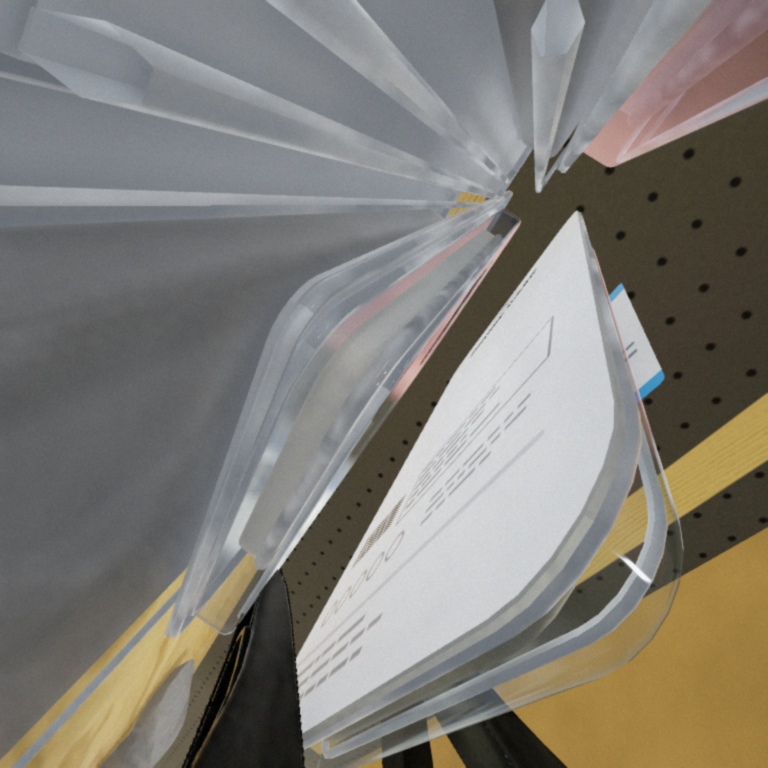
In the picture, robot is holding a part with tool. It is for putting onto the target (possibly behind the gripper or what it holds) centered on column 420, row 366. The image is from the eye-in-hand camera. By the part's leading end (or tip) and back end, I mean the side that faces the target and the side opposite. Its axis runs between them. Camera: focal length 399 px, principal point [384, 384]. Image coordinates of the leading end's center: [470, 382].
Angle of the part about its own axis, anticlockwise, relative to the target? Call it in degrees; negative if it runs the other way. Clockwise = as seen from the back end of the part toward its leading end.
0

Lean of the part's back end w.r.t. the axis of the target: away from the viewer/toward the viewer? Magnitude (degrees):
1 deg toward

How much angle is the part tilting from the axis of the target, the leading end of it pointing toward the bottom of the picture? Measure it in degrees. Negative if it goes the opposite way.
0

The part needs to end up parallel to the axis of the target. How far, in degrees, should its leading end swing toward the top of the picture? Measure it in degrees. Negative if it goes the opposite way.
0
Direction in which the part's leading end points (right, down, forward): [-0.82, -0.57, 0.07]
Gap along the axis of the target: 17 mm
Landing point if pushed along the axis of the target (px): [429, 354]
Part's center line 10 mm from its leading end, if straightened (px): [495, 399]
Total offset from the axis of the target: 9 mm
